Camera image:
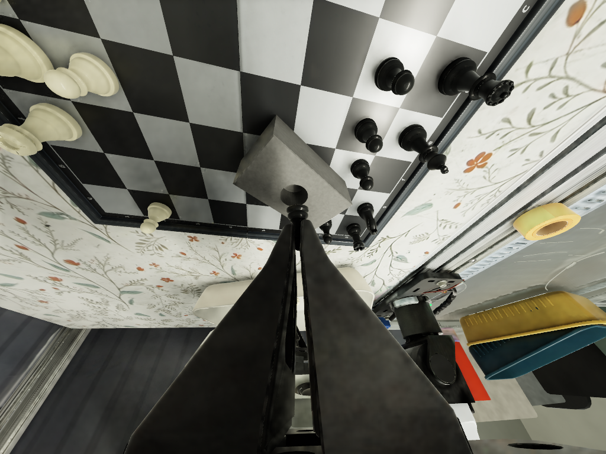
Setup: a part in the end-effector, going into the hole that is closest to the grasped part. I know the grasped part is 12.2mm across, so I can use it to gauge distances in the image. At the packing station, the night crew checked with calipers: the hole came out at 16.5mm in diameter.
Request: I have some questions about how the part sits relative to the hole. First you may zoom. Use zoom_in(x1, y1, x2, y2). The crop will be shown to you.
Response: zoom_in(240, 150, 350, 260)
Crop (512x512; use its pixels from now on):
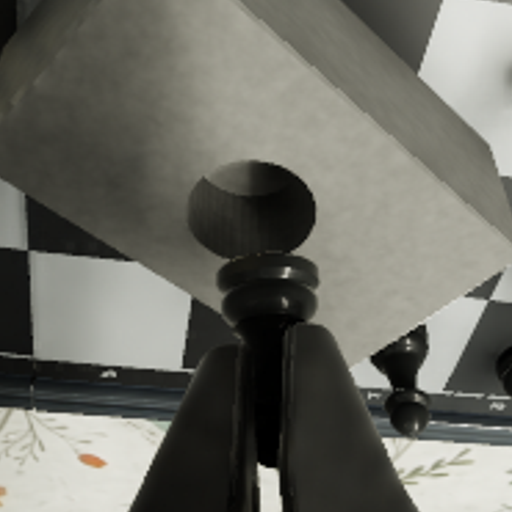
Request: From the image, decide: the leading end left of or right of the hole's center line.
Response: right
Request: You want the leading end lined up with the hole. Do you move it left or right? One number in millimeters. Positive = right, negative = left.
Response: -1.9
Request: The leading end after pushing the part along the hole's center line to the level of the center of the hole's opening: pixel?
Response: (266, 217)
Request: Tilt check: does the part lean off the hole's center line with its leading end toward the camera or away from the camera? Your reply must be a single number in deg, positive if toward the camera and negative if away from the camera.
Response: +26
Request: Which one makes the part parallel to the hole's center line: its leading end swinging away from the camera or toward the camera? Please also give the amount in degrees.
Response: away, 26°
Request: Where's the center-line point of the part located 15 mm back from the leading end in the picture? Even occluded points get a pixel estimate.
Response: (274, 392)
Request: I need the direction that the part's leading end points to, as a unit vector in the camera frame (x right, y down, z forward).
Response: [-0.06, -0.96, 0.26]
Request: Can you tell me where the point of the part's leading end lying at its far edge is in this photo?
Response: (266, 287)
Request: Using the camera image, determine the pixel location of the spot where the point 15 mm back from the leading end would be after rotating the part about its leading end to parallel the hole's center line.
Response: (270, 364)
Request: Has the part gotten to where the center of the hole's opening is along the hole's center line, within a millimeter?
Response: no
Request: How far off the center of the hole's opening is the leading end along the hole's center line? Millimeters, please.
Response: 9.9 mm
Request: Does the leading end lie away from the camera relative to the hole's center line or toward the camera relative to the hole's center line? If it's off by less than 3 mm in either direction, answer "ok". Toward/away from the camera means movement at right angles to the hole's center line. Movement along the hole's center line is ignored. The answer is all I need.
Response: ok
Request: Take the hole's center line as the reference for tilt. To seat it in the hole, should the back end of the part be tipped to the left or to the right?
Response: left
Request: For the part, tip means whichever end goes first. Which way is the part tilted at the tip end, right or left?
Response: Left
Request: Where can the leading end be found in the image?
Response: (267, 270)
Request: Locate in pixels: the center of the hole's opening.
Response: (251, 214)
